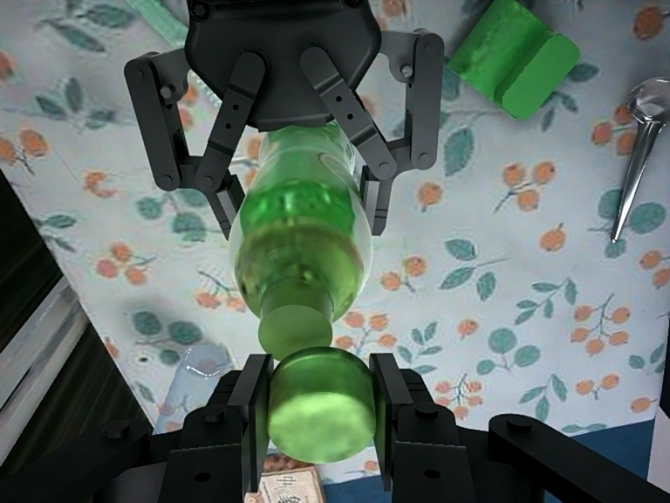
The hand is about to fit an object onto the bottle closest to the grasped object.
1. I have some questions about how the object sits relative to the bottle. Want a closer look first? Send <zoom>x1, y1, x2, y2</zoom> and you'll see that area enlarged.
<zoom>200, 240, 410, 450</zoom>
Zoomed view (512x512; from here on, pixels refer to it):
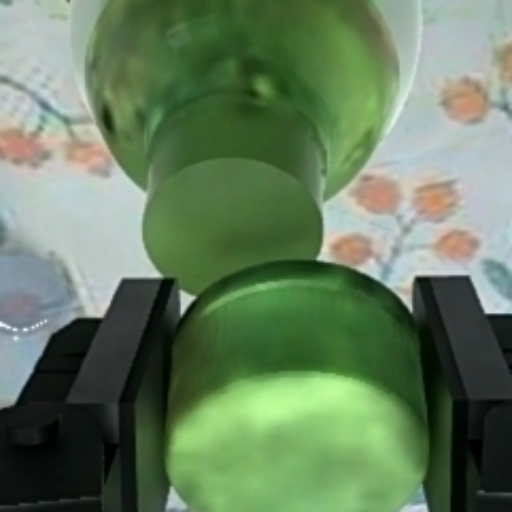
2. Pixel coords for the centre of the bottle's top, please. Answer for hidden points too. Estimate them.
[233, 233]
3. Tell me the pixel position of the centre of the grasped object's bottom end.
[297, 351]
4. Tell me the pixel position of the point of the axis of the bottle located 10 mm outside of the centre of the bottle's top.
[229, 281]
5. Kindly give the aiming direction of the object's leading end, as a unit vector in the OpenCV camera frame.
[-0.02, -0.52, 0.85]
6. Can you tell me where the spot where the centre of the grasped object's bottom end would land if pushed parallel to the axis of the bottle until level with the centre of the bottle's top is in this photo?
[297, 234]
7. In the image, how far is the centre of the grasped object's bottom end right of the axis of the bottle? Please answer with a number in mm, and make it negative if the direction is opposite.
9
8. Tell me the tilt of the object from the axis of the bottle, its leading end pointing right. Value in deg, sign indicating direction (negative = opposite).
-0.3
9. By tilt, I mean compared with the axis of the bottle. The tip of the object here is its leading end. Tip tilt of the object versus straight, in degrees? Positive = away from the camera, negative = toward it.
-2.8°
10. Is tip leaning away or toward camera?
toward
